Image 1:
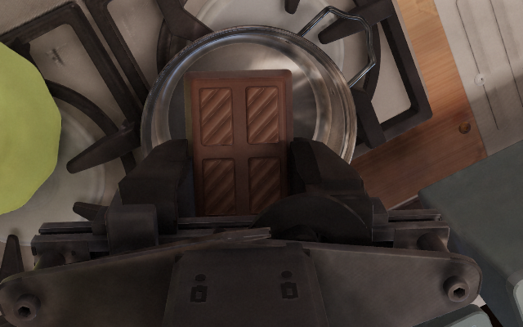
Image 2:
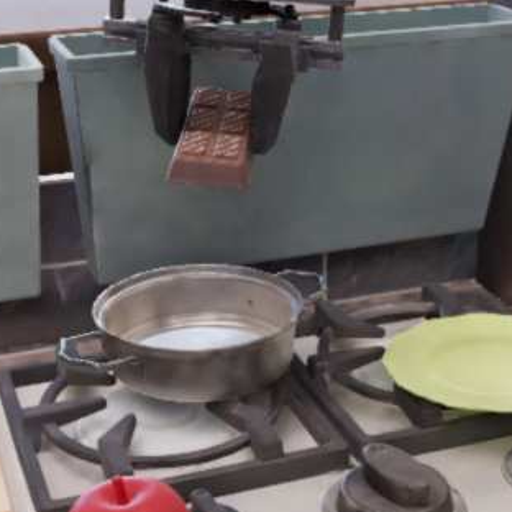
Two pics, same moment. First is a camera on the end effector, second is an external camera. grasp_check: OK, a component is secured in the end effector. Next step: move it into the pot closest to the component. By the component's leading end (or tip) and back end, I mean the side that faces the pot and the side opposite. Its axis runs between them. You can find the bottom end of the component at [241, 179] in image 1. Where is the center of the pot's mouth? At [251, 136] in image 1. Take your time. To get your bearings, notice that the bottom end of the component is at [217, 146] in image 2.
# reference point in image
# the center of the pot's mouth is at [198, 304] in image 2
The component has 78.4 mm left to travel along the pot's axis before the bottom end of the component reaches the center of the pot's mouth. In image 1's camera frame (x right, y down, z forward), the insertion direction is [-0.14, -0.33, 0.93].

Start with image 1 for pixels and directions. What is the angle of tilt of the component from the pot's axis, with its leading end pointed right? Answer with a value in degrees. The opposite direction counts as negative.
1
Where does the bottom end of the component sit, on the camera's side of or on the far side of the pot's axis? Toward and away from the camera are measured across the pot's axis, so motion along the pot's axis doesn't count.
camera's side
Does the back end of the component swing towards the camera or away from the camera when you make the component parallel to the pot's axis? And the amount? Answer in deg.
away, 14°
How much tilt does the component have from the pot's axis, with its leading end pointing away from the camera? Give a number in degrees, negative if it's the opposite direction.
14
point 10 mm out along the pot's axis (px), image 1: [254, 143]
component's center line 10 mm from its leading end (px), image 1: [241, 184]
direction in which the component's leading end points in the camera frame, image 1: [-0.04, -0.13, 0.99]
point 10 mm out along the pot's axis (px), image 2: [197, 284]
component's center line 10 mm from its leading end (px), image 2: [218, 125]
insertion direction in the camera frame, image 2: [0.01, 0.88, 0.47]
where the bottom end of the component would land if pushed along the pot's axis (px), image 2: [222, 313]
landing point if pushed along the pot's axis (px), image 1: [222, 116]
